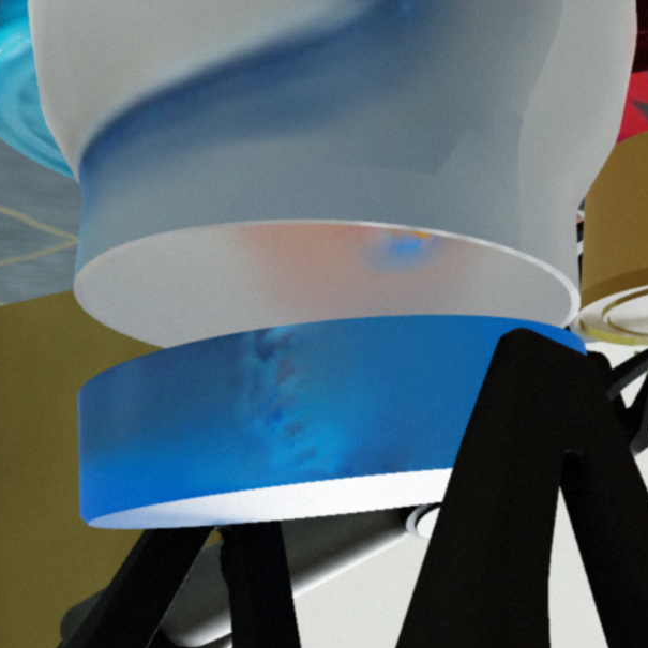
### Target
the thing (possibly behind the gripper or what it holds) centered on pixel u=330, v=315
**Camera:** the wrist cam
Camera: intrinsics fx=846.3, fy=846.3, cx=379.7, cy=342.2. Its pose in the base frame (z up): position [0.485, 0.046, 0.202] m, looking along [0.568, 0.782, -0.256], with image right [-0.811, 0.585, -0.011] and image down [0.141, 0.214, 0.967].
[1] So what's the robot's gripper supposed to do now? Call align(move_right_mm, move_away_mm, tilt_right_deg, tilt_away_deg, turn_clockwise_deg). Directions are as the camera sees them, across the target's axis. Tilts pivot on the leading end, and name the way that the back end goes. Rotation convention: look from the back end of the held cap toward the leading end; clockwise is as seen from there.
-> align(-1.2, -12.1, -7, 0, 0)
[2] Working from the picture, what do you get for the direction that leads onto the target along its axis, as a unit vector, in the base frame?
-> [0.00, 0.00, -1.00]
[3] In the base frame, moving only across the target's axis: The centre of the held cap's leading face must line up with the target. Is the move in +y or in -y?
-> -y
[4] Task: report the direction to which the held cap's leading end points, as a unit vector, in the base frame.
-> [0.09, -0.08, -0.99]
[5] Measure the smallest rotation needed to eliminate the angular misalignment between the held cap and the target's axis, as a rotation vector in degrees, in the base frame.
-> [5, 5, 0]
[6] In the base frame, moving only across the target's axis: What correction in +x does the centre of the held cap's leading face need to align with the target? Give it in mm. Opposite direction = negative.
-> -6.7
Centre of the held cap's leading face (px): (337,386)
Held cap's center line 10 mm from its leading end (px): (343,448)
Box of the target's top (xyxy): [74, 219, 579, 370]
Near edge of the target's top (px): (331,218)
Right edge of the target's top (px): (572,322)
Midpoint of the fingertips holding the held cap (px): (357,406)
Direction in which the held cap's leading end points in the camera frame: [-0.11, -0.96, 0.24]
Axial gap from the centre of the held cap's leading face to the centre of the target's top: 8.1 mm
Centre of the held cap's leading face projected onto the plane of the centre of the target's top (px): (338,337)
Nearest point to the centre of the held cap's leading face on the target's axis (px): (329,369)
